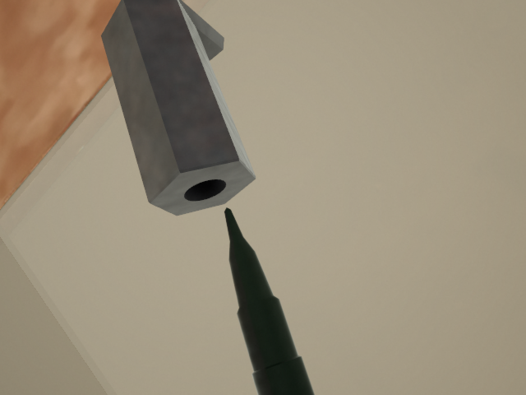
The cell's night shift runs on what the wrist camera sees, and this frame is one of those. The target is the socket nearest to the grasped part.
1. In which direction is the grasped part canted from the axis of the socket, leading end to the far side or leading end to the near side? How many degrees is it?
2 degrees to the far side
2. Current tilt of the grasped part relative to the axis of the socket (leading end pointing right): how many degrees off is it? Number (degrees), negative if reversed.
2
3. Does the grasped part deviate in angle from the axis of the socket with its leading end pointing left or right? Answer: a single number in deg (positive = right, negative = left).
2
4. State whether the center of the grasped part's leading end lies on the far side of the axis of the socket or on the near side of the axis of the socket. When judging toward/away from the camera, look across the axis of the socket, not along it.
near side
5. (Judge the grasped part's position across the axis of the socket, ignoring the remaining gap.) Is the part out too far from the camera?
No
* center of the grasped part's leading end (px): [226, 207]
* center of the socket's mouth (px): [205, 190]
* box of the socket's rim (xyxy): [184, 179, 226, 201]
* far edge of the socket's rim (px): [208, 198]
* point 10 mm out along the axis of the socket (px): [218, 228]
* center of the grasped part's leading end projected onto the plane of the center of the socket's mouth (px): [217, 181]
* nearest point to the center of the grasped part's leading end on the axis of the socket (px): [213, 215]
